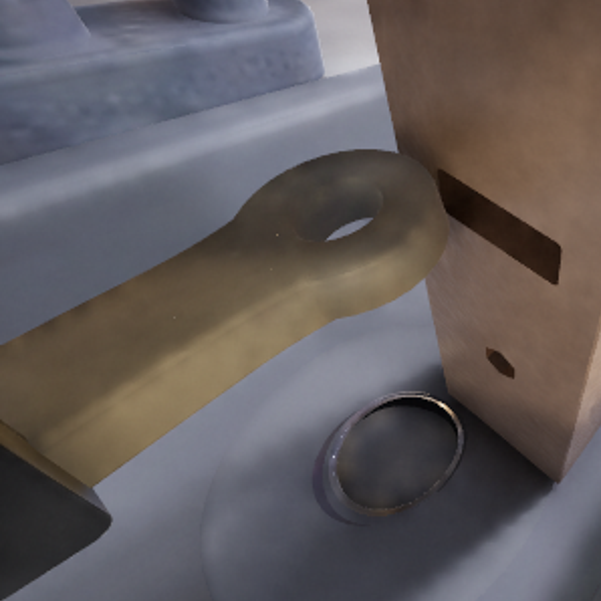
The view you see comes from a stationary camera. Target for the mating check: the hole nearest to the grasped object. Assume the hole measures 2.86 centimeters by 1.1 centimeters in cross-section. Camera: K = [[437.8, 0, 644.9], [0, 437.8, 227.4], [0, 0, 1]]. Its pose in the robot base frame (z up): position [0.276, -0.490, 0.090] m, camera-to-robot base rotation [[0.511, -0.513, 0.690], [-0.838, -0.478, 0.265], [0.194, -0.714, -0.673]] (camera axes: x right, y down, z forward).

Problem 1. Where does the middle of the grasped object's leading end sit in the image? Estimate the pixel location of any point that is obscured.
(425, 179)
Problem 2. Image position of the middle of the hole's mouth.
(496, 226)
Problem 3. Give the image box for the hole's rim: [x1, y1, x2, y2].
[436, 165, 562, 288]
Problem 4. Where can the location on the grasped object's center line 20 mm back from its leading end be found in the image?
(313, 249)
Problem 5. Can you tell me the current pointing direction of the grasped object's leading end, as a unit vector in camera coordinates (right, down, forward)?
[0.56, -0.59, 0.58]
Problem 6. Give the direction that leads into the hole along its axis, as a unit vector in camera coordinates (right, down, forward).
[0.51, -0.51, 0.69]
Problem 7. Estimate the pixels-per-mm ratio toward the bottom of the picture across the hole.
5.7
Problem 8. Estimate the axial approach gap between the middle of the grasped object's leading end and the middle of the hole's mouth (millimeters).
2.1
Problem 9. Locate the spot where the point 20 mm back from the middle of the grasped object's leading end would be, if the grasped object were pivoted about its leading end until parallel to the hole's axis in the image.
(308, 239)
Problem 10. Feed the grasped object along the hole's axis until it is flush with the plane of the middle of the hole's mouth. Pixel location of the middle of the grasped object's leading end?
(435, 174)
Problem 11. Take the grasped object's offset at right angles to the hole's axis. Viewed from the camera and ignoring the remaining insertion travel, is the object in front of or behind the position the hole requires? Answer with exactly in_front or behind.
behind
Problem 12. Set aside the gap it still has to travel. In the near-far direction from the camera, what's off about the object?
It's too far from the camera.
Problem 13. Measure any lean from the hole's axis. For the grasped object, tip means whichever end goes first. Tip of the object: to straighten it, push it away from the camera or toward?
Away
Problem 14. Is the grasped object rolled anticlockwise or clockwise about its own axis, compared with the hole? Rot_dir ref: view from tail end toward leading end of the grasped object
Anticlockwise
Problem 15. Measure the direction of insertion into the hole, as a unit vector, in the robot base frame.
[1.00, 0.00, 0.00]
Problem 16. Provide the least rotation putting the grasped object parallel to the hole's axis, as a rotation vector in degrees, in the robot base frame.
[0, 8, 2]
